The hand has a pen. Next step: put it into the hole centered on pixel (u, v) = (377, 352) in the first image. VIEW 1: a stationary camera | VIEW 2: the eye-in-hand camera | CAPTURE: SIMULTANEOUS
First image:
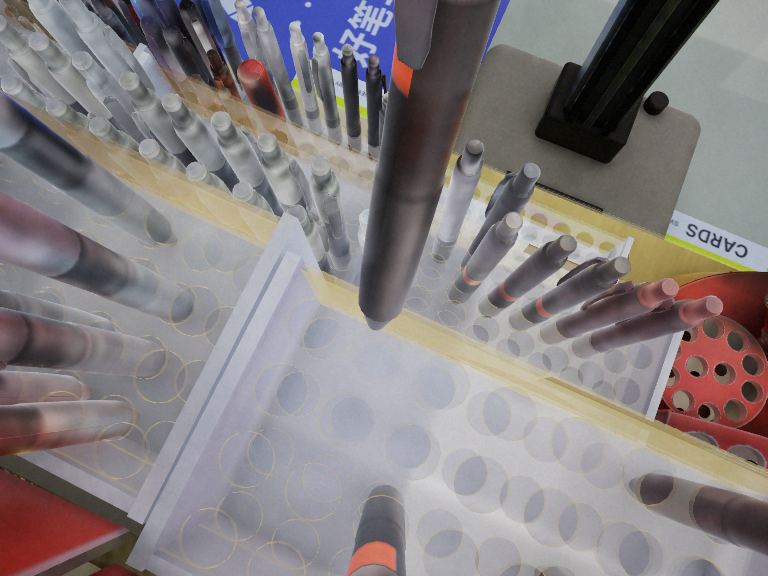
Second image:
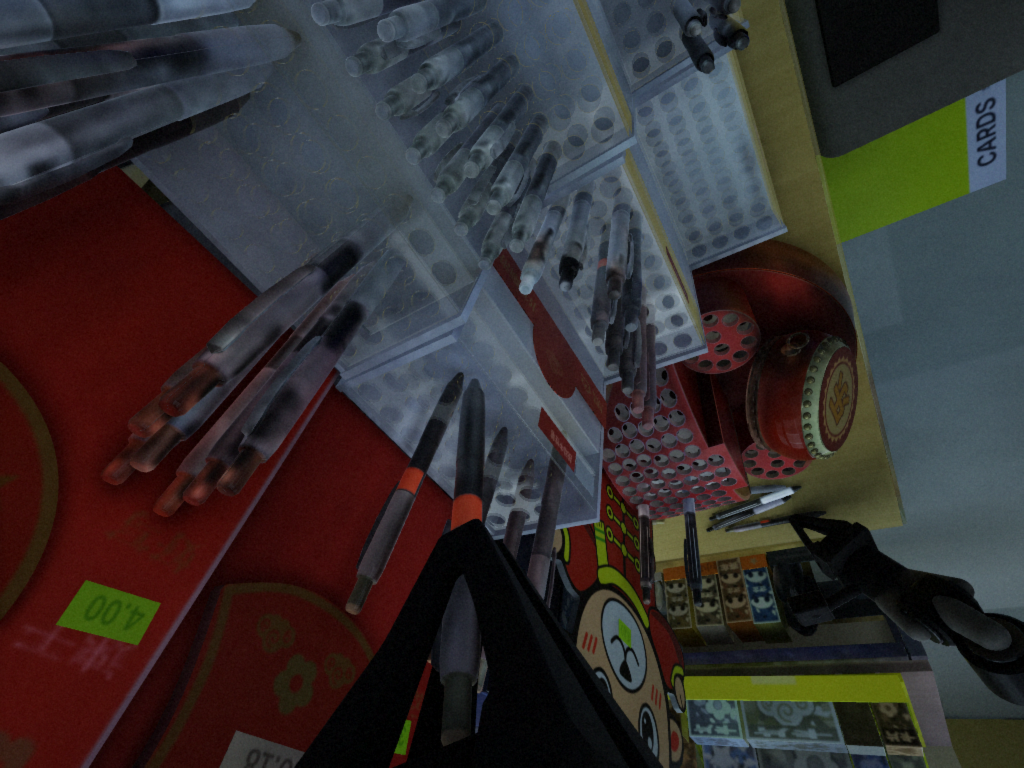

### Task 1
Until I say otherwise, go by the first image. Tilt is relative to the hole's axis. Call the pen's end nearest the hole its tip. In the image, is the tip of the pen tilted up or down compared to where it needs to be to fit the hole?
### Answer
down
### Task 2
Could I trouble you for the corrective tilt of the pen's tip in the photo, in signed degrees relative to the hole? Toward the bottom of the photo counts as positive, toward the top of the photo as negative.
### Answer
-13°
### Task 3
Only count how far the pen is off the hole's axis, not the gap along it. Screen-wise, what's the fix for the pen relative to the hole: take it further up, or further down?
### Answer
Take it further down on the screen.
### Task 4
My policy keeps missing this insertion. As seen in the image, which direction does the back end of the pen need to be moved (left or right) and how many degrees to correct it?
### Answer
Left, 5 degrees
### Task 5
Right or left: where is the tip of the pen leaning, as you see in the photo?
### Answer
left
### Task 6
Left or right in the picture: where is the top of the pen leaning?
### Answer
Right
